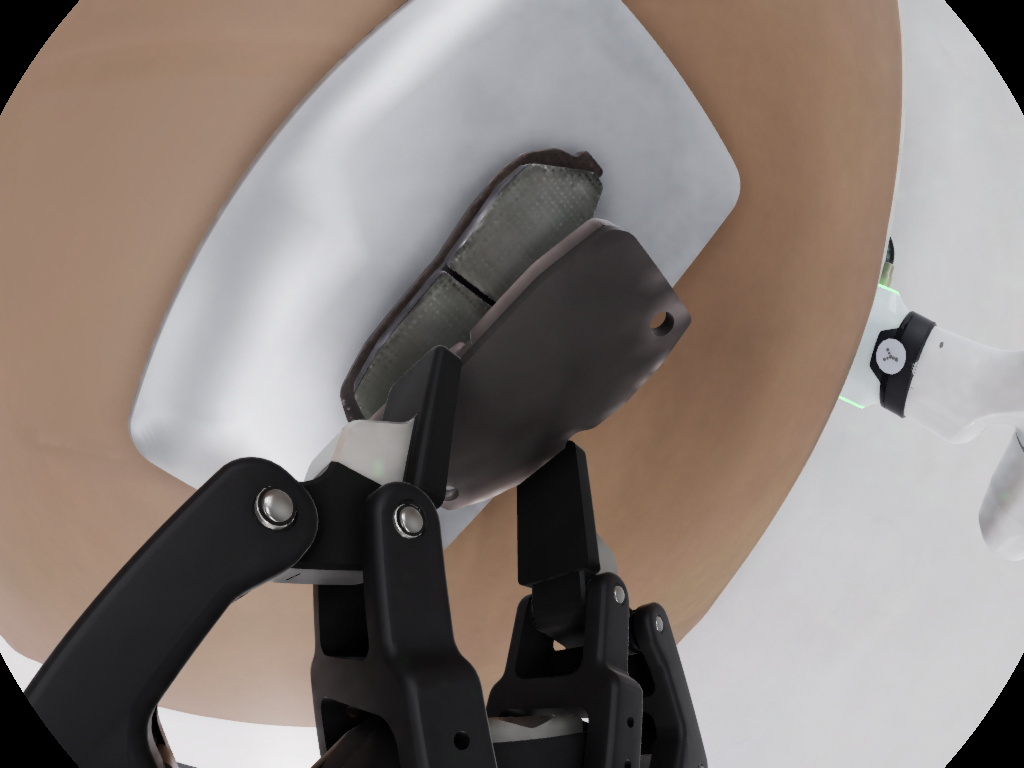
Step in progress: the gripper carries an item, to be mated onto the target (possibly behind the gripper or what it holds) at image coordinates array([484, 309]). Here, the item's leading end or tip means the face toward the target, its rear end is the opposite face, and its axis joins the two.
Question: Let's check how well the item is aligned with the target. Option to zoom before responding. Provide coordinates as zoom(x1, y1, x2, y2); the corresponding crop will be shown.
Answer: zoom(250, 90, 780, 620)
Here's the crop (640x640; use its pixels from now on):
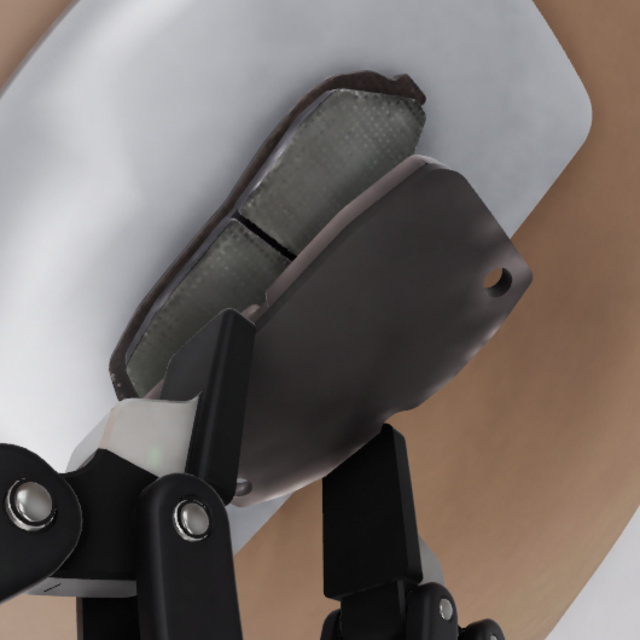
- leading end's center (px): (299, 321)
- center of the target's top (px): (282, 264)
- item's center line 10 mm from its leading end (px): (305, 346)
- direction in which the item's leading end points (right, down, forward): [-0.15, -0.55, 0.82]
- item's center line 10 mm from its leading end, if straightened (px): (315, 339)
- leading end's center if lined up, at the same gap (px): (298, 278)
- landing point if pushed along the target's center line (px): (284, 304)
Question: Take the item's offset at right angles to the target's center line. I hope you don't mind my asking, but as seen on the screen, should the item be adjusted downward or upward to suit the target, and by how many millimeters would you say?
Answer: Upward, 10 mm
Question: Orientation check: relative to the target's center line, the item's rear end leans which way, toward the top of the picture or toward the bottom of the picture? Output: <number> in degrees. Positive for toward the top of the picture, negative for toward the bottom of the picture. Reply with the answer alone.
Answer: -8
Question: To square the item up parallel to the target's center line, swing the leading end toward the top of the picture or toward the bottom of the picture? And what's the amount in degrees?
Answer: down, 8°
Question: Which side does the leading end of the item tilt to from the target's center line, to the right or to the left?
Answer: right
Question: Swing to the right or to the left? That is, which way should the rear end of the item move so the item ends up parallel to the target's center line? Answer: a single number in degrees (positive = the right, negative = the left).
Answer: 11
